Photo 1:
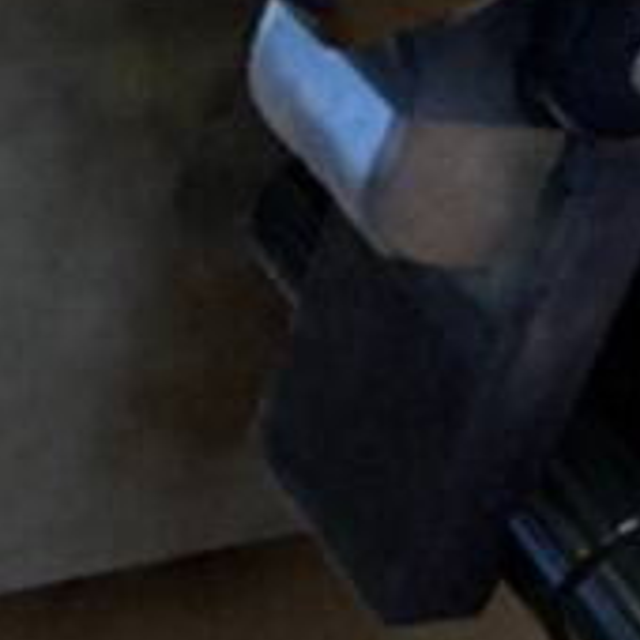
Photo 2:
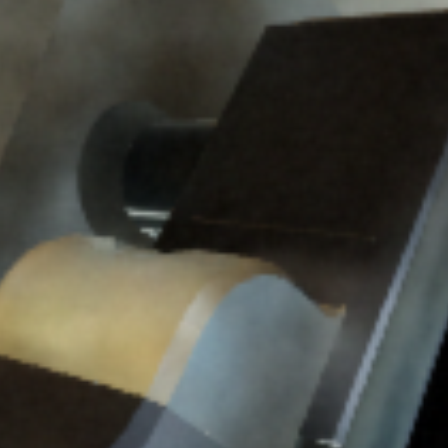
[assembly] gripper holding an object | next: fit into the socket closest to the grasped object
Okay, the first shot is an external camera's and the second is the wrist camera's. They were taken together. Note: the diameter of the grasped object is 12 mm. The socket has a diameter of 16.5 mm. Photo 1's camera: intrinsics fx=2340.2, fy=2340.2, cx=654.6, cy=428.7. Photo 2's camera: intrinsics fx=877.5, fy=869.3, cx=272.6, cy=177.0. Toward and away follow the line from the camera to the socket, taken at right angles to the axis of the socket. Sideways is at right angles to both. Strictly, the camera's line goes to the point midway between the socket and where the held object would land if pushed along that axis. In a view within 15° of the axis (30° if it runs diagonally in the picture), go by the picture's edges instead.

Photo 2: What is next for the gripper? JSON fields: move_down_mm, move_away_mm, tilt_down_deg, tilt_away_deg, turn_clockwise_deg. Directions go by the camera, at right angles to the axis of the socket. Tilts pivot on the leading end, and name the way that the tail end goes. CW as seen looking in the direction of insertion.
{"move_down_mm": -0.2, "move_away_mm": 1.5, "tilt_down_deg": 0, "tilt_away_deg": 1, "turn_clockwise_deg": 0}
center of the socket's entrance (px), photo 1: [274, 180]
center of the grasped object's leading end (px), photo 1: [319, 207]
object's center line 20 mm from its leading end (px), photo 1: [446, 364]
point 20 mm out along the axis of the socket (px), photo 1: [392, 334]
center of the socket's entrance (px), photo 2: [136, 176]
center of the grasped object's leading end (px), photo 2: [162, 179]
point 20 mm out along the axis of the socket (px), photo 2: [290, 183]
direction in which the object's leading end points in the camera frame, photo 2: [-0.81, -0.03, 0.59]
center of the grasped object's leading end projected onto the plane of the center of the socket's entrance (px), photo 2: [126, 177]
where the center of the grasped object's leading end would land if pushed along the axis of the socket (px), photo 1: [291, 170]
